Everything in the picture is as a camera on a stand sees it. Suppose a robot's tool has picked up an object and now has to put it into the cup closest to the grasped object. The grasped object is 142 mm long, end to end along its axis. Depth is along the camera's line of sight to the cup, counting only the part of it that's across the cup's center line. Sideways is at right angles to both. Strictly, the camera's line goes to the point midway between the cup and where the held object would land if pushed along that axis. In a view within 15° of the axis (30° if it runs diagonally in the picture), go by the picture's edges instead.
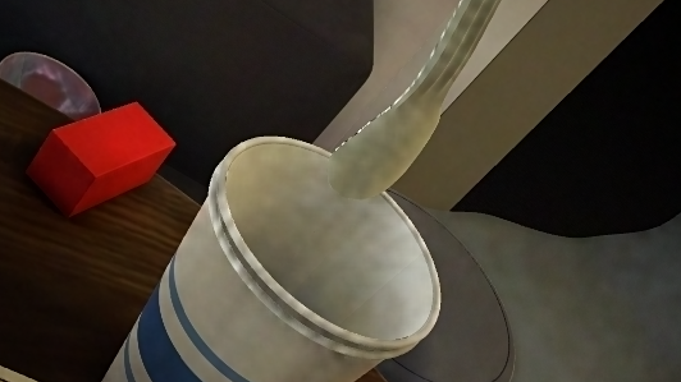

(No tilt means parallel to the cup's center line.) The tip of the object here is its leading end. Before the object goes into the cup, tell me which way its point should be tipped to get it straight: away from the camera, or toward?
Toward

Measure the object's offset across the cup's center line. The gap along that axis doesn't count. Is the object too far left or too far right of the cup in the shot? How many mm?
Left, 1.2 mm

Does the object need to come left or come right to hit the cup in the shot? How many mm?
Right, 1.2 mm

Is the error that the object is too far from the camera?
No

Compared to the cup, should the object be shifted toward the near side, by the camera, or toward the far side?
Toward the far side, 3.7 mm.

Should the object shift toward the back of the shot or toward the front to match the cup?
Toward the back

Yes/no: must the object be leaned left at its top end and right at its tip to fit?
no

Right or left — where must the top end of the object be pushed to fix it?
It must be pushed to the right.
